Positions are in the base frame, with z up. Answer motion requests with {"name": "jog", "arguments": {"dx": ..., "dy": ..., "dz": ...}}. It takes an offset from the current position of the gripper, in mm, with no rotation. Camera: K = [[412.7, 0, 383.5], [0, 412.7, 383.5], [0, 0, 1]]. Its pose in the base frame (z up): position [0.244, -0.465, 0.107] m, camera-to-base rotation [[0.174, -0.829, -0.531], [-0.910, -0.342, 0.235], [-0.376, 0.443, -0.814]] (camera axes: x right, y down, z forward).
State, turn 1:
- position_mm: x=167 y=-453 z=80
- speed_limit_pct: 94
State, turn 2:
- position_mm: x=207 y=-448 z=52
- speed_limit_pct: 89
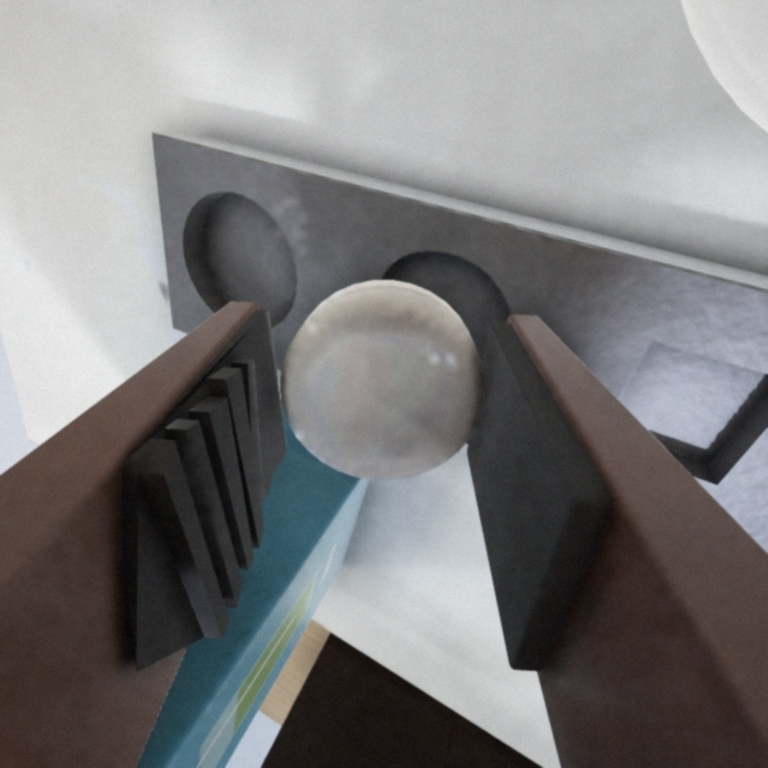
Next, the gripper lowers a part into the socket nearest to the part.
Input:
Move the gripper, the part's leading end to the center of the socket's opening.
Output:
{"name": "jog", "arguments": {"dx": -3, "dy": -1, "dz": -29}}
